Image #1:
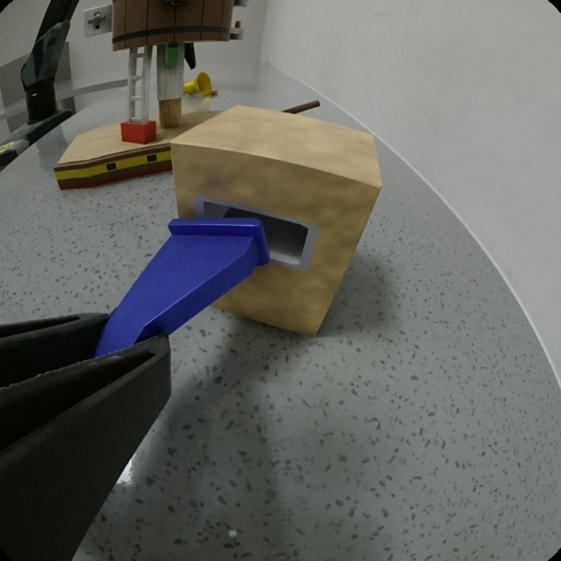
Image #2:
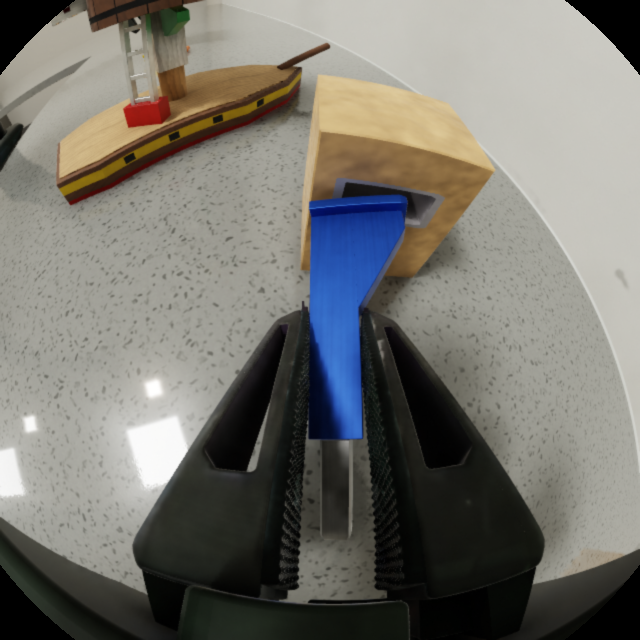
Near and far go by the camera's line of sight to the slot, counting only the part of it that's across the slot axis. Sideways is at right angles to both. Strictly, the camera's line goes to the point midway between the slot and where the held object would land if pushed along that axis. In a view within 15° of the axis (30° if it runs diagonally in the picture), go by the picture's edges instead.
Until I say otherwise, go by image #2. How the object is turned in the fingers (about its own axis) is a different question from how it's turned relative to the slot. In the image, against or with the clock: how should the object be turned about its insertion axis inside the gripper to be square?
with the clock

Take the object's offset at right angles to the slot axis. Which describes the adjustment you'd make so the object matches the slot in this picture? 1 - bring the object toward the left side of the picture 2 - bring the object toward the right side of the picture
2

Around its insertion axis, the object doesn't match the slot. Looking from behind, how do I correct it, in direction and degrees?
Clockwise by 16°

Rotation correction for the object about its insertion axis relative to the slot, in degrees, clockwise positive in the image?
+16
